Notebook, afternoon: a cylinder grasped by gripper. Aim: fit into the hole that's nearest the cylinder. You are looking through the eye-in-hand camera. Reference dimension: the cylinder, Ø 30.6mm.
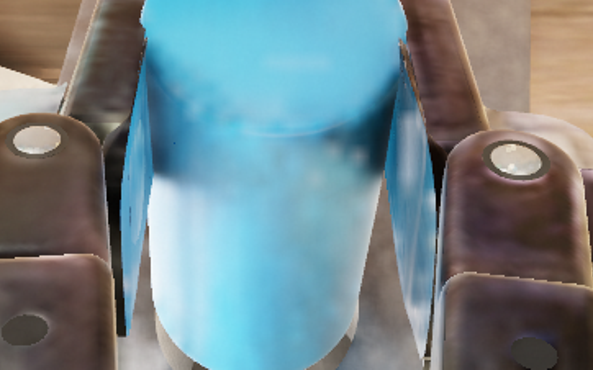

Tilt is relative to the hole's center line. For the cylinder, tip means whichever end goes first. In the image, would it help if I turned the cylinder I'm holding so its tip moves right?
Yes
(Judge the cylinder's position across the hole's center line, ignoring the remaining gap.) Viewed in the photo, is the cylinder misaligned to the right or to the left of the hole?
Right
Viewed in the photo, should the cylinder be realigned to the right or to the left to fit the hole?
Left
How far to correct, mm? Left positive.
1 mm
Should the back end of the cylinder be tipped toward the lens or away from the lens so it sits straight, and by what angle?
Toward the lens, 3°
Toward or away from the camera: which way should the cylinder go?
Away from the camera
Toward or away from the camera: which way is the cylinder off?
Toward the camera
